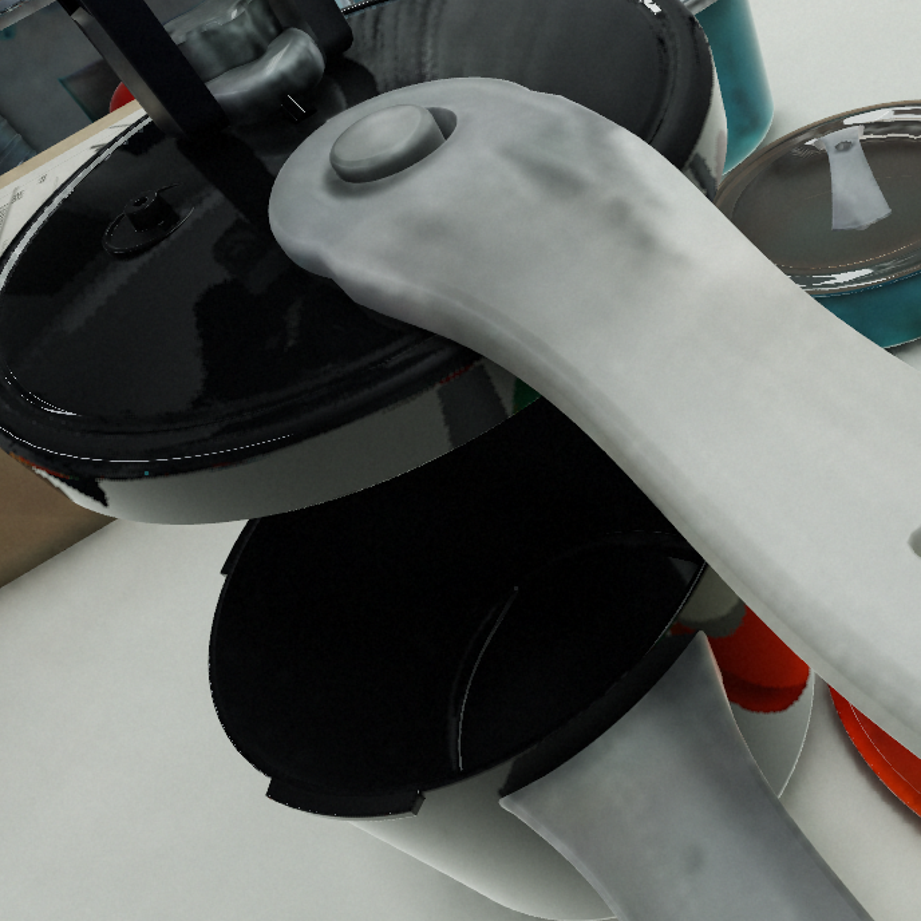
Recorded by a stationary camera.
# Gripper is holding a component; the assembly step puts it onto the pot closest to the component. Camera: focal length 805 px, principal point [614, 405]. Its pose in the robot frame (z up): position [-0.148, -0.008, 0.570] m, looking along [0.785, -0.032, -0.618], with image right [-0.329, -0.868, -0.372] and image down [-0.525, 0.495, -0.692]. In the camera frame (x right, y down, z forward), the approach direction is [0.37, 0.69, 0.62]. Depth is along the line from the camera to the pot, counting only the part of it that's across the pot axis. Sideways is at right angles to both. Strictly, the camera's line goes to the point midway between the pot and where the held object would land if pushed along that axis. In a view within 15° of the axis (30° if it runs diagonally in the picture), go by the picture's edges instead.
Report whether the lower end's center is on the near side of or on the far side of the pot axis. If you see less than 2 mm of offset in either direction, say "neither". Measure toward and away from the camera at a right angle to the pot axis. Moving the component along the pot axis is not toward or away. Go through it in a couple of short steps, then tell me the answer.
Lower end at [364, 211], pot at [459, 500]
Gap along the axis ≈ 54.8 mm
Pushed straight on, it lands at [511, 430]
Its miss has a component of 27.1 px to the far side
Scale that way ≈ 2.94 px/mm
Offset = 27.1 / 2.94 = 9.2 mm
Final answer: Far side
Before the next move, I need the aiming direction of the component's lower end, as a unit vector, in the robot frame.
[0.15, 0.05, -0.99]
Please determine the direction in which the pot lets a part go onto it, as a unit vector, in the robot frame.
[0.00, 0.00, -1.00]
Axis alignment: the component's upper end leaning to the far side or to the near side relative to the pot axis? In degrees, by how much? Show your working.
If it were straight, the component would be seen about 72° from end-on
It's seen about 63° from end-on
Its upper end leans 72 - 63 = 9° to the near side, so its lower end points to the far side
Final answer: Near side, 9°
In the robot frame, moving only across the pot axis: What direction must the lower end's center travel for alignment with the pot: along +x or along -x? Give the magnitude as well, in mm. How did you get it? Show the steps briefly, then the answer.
Move right ≈ -16.8 mm, along [0.18, -0.98, 0.00]
Move to the far side ≈ -9.2 mm, along [0.98, 0.18, 0.00]
x: -16.8 × 0.18 + -9.2 × 0.98 = -12.0 mm
Final answer: -x, 12.0 mm
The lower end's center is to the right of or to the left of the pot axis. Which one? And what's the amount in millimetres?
Right, 16.8 mm
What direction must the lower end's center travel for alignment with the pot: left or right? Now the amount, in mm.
Left, 16.8 mm
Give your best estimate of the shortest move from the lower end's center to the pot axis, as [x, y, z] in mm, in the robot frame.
[-12.0, 14.9, 0.0]
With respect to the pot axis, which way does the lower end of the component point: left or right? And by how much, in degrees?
Left, 1°
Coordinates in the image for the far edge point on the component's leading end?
[274, 105]
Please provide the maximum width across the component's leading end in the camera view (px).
775 px
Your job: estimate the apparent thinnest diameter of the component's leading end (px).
391 px
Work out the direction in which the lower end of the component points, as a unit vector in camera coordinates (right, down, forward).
[0.27, 0.63, 0.73]
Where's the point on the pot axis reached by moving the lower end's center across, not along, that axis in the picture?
[286, 283]
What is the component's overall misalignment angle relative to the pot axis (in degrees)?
9°
